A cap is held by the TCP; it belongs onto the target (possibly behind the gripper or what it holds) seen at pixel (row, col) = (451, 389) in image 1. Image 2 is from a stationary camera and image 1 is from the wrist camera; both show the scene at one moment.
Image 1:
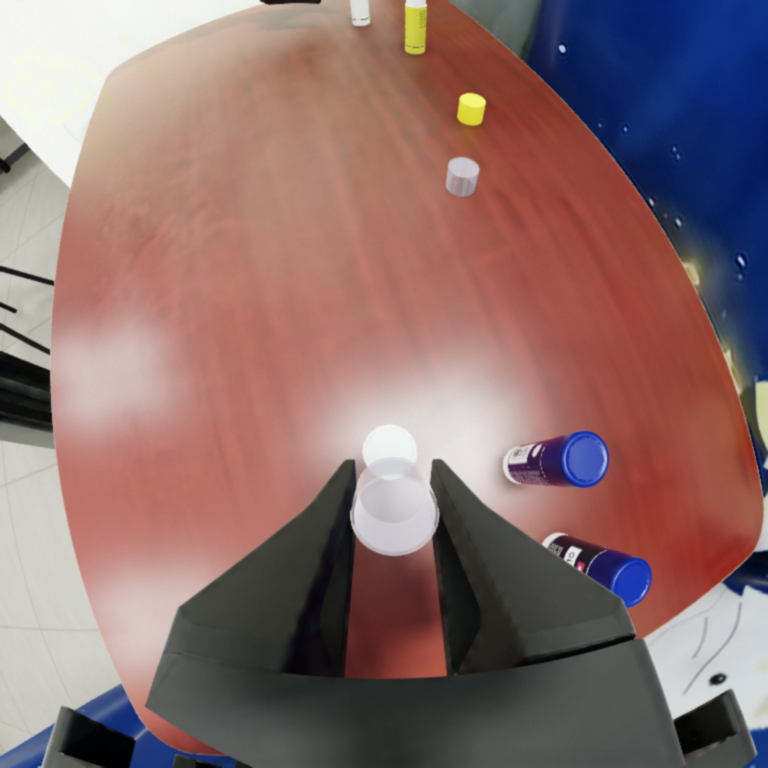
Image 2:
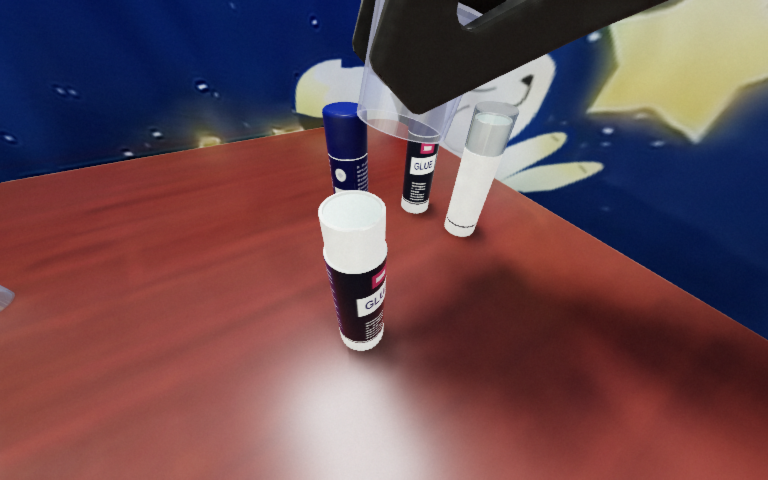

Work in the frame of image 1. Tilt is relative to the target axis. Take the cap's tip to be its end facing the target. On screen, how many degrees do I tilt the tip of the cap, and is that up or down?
13.7°, down

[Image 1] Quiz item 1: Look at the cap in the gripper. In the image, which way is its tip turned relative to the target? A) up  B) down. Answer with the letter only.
A

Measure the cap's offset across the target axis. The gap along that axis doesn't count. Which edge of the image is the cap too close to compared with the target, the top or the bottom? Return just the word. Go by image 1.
bottom

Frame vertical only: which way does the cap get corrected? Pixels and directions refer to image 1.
Toward the top

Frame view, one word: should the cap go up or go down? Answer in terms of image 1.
up

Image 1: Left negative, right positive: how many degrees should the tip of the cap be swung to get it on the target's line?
1.9°

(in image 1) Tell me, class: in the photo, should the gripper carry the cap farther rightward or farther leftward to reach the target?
It should carry it farther leftward.

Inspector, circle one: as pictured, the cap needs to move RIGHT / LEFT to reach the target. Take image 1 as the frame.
Left
